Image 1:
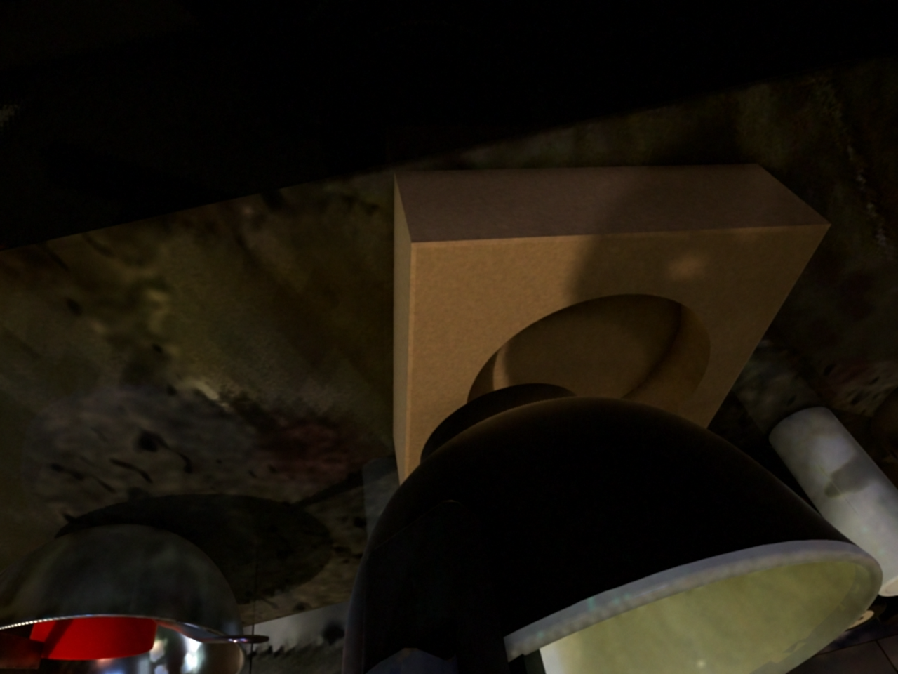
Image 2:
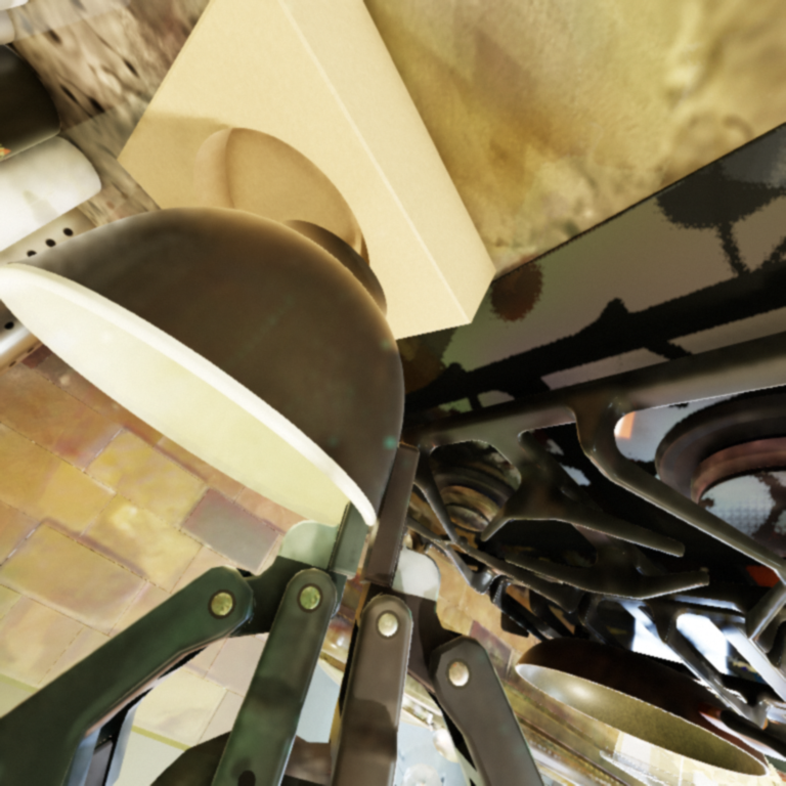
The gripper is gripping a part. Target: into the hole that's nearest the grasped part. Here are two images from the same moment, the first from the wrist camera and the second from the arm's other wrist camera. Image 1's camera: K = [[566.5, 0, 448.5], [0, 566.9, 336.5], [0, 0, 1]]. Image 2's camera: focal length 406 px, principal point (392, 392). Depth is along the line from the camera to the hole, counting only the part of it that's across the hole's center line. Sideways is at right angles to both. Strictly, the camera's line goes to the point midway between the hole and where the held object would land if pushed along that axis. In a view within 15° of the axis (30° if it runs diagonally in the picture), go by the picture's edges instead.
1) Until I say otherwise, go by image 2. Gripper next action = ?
Tilt the part's rear end 5° closer to the camera, pivoting on its leading end. Move the part 23.8 mm left and 36.9 mm farther from the camera. Then push it straight in.
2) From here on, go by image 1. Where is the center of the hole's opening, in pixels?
(588, 392)
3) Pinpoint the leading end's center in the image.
(505, 446)
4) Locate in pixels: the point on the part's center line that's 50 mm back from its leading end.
(579, 619)
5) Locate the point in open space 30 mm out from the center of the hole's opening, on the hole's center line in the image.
(621, 462)
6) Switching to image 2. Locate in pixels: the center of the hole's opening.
(281, 239)
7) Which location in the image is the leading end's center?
(325, 284)
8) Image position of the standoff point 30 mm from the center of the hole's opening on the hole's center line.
(240, 278)
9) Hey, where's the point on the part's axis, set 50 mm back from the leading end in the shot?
(239, 387)
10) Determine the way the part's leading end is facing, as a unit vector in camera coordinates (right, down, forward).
[0.46, -0.76, 0.45]
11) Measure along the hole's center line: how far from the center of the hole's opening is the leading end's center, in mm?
29.9 mm
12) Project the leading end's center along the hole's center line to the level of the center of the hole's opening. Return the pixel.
(362, 240)
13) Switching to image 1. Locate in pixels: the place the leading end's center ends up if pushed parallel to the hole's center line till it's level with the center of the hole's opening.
(482, 371)
